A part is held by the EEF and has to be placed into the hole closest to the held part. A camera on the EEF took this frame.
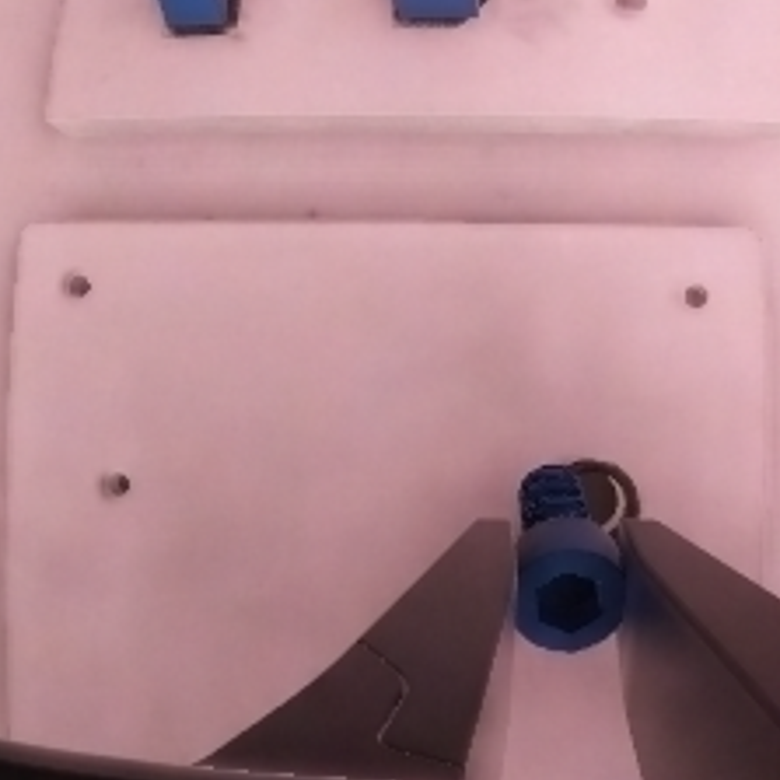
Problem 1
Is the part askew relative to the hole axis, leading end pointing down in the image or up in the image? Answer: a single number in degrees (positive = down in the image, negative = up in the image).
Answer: -21
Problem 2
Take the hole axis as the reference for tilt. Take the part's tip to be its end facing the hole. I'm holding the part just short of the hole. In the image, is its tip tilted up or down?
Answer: Up
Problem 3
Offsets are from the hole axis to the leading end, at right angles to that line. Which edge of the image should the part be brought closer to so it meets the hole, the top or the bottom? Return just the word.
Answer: bottom
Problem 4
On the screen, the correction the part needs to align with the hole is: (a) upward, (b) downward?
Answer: (b) downward
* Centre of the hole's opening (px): [592, 504]
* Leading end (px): [550, 491]
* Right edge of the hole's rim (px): [625, 504]
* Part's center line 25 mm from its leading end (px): [566, 588]
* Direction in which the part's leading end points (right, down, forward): [0.01, -0.20, 0.98]
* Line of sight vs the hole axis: 7°
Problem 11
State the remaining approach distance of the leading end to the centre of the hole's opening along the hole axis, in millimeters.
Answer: Unclear from nearly end-on: roughly 0 to 11 mm. A side view would help.
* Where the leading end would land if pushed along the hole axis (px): [547, 487]
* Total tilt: 21°
